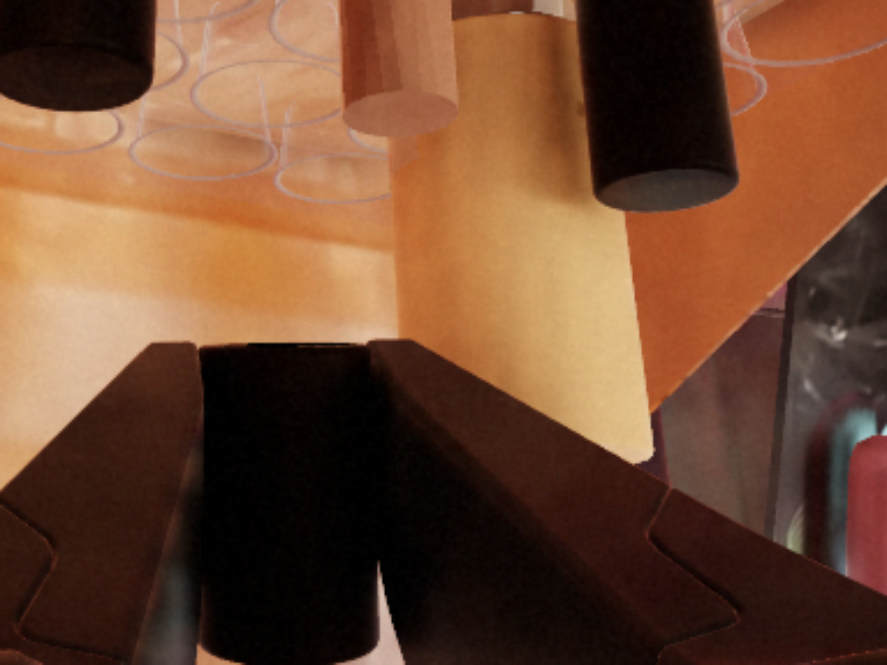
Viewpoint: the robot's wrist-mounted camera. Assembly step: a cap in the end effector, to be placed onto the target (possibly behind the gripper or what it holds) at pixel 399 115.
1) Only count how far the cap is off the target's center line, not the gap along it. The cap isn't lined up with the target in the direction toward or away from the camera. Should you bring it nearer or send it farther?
Farther
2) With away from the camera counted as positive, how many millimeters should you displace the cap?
6.4 mm
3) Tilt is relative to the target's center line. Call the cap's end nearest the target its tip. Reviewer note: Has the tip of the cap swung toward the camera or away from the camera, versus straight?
The tip has swung 15° toward the camera.
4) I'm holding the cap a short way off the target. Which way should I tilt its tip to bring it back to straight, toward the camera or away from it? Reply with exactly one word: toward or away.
away
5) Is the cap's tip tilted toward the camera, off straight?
Yes.
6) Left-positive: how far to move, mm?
-10.9 mm
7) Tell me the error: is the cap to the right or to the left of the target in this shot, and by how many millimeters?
To the left, 10.9 millimeters
